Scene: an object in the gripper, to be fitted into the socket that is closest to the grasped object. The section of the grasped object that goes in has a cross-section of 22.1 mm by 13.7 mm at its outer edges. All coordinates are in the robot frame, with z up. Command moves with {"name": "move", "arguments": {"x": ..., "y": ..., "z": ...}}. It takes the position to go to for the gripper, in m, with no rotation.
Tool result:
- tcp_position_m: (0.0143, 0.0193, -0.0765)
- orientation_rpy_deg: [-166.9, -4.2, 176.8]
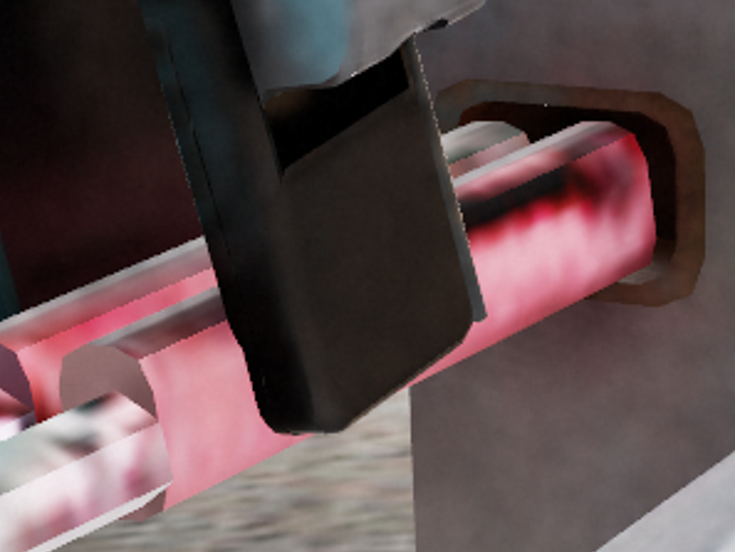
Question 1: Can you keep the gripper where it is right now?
{"name": "move", "arguments": {"x": 0.0143, "y": 0.0193, "z": -0.0765}}
